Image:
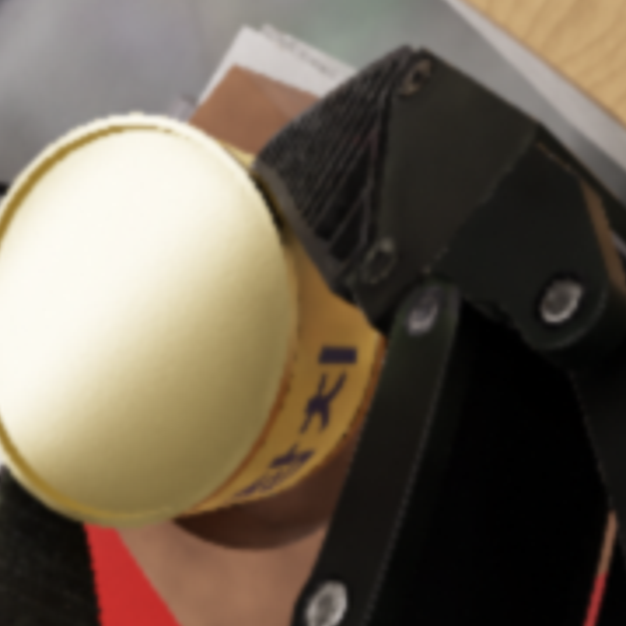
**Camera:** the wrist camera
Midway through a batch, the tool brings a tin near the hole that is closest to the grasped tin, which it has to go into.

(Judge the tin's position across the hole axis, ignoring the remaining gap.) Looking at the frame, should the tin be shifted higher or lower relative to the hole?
Lower
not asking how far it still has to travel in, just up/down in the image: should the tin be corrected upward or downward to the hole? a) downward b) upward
a
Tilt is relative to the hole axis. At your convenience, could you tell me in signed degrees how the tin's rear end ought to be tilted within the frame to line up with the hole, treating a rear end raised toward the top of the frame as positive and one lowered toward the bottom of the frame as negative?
-6.6°
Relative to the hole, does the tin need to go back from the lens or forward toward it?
Back from the lens, 9.6 mm.
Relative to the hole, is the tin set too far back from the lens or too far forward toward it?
Too far forward toward the lens, 9.6 mm.
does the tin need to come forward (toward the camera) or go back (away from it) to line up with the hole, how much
back, 9.6 mm
